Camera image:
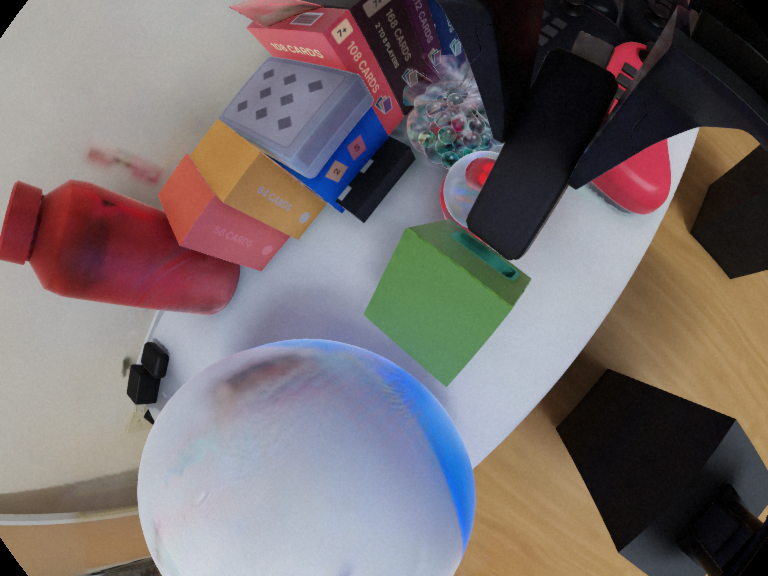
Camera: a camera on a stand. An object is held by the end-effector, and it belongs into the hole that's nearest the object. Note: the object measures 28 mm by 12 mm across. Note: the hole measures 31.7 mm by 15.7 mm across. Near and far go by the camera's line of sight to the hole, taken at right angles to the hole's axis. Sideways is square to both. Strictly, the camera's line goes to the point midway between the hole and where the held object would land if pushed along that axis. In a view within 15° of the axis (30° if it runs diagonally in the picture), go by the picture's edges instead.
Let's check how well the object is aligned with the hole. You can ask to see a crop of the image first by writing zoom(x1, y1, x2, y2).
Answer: zoom(350, 30, 660, 340)
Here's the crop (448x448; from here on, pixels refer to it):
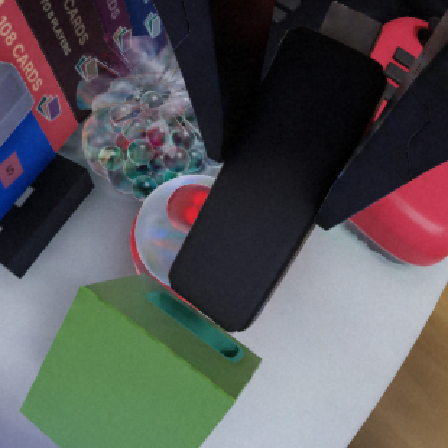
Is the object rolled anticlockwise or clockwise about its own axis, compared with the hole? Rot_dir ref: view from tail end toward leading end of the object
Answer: Clockwise
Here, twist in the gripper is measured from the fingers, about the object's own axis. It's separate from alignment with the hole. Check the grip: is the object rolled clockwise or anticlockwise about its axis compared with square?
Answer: Clockwise
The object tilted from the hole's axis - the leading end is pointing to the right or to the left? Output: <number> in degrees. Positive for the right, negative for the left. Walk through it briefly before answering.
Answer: Leading end at (204, 308)
50 mm back along its center line: (290, 155)
If it were straight, that would be at (293, 157)
The difference has a component of 3.7 px to the left
At about 3.9 px/mm, that's 3.7 / 3.9 = 0.9 mm
Its tail end leans asin(0.9 / 50) = 1° that way, so its leading end points to the right
Answer: 1
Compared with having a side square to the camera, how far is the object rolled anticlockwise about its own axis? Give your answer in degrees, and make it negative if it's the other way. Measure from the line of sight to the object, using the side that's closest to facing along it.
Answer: -14
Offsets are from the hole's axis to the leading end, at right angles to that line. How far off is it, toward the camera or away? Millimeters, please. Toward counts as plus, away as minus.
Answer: +9.4 mm
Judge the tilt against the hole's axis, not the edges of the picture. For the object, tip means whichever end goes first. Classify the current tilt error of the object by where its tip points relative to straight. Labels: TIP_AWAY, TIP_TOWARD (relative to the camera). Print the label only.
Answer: TIP_AWAY
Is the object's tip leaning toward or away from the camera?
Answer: It's leaning away from the camera.
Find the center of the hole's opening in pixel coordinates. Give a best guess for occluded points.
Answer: (196, 323)
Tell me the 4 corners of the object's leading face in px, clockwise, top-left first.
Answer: (164, 287), (181, 282), (242, 329), (229, 338)
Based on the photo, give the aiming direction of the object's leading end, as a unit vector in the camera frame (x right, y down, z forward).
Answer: [-0.31, 0.71, 0.63]
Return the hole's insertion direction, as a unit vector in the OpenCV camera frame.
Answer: [-0.38, 0.75, 0.54]
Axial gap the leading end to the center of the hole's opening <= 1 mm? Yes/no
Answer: No
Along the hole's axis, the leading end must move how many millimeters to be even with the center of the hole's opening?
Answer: 8.5 mm
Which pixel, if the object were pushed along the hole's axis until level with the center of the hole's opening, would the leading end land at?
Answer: (189, 331)
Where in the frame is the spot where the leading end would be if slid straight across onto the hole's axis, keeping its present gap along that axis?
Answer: (210, 302)
